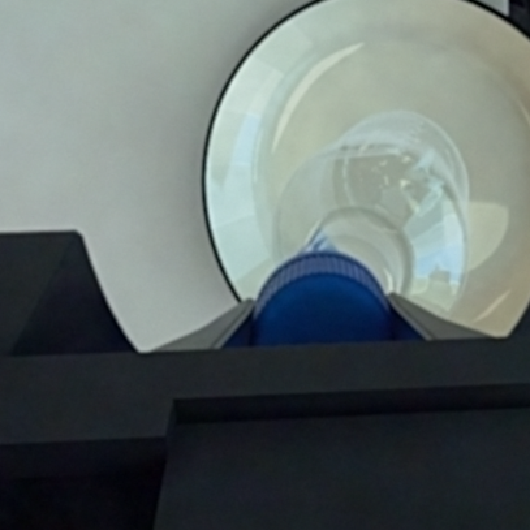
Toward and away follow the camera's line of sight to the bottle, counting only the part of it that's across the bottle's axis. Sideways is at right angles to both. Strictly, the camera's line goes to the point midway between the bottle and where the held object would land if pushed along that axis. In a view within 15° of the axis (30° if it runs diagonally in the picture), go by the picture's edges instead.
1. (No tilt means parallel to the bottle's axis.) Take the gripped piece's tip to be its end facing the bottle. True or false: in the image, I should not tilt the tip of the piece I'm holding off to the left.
True

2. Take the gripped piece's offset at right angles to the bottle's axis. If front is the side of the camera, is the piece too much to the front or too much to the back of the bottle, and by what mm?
Too much to the back, 3 mm.

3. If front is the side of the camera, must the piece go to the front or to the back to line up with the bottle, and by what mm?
To the front, 3 mm.

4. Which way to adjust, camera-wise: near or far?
Near.

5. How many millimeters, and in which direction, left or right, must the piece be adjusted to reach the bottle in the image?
1 mm, right

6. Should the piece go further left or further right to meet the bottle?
right

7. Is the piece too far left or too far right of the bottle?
left

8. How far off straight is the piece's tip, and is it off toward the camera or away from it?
8°, away from the camera

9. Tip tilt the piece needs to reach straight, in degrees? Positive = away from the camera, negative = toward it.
-8°

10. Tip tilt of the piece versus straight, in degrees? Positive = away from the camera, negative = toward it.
+8°
